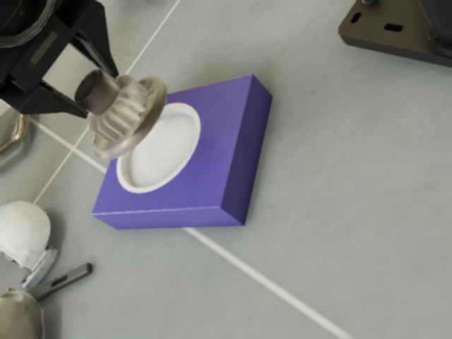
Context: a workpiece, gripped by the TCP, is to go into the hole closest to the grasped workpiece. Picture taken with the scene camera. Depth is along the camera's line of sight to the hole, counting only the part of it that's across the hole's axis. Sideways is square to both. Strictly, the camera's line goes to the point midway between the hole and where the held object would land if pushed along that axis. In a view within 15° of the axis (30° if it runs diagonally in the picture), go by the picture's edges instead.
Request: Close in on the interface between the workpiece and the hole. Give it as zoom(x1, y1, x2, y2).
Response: zoom(70, 40, 260, 230)
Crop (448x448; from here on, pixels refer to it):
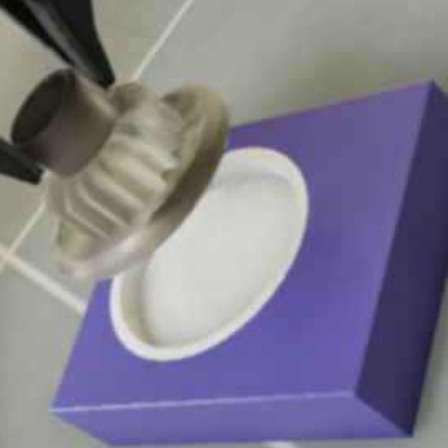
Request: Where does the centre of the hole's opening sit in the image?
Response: [204, 250]
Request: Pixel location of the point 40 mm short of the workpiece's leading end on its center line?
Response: [54, 116]
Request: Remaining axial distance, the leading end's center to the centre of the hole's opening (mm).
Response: 40.1 mm
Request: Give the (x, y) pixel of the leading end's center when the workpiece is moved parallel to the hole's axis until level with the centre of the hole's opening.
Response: [222, 247]
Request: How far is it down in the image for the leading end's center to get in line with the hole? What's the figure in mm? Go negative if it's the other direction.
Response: 4.7
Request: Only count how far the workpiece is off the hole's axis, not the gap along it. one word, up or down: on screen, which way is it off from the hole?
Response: up
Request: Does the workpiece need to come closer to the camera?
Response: No.
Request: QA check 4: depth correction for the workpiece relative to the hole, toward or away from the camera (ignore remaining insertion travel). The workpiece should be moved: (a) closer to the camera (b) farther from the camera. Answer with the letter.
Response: b
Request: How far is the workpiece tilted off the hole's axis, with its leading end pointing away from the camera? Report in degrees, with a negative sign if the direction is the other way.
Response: -8
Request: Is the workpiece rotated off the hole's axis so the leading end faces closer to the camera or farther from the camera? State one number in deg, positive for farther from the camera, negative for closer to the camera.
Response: -8
